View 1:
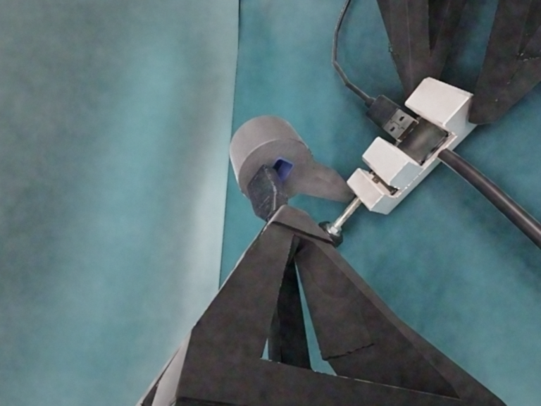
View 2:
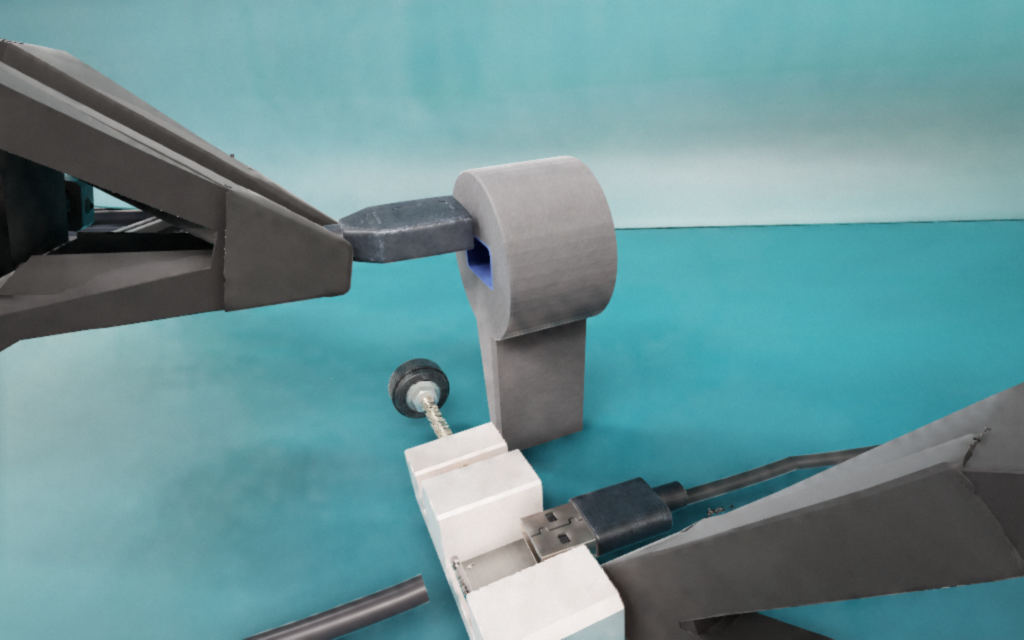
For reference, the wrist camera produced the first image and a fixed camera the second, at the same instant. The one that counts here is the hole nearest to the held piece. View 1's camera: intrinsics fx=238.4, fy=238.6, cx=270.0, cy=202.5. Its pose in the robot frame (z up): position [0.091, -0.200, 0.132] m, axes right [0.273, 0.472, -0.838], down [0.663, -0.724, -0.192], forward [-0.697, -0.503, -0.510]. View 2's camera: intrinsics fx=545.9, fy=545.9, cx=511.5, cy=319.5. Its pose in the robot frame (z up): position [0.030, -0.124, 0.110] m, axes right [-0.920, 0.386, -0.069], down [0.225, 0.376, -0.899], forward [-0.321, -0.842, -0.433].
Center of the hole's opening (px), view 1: x=277, y=175
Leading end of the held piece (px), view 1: x=260, y=178
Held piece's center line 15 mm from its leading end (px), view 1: x=267, y=195
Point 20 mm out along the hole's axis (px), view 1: x=289, y=198
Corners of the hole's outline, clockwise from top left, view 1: x=278, y=158, x=293, y=164, x=276, y=190, x=261, y=185
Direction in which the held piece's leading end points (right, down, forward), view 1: [-0.26, -0.66, 0.71]
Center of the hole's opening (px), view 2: x=477, y=257
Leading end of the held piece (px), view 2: x=464, y=221
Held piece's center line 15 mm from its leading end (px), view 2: x=406, y=229
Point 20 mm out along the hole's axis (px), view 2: x=402, y=273
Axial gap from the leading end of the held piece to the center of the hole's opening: 1.5 mm
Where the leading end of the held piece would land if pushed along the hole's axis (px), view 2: x=469, y=220
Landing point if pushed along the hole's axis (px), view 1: x=259, y=176
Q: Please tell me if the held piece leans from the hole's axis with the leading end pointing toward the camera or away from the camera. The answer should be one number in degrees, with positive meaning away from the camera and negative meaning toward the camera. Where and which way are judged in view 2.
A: 1
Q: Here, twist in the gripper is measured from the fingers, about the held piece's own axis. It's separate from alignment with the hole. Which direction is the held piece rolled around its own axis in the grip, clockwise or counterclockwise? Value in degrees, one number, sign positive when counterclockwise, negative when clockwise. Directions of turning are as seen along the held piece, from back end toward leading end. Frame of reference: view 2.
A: -11
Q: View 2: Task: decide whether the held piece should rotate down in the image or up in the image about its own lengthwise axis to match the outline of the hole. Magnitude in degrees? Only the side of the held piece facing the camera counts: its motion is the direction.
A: 7 degrees up
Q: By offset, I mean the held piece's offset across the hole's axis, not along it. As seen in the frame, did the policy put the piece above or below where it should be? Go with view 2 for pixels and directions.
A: Above
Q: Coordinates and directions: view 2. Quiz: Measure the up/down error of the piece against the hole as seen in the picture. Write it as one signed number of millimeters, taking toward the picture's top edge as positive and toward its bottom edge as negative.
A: +10.0 mm
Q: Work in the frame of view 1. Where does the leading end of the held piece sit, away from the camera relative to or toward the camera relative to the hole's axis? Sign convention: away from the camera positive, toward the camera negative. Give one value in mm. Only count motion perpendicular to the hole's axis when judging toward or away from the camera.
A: -4.4
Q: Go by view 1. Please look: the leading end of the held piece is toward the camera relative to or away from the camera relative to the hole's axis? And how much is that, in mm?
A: 4.4 mm toward
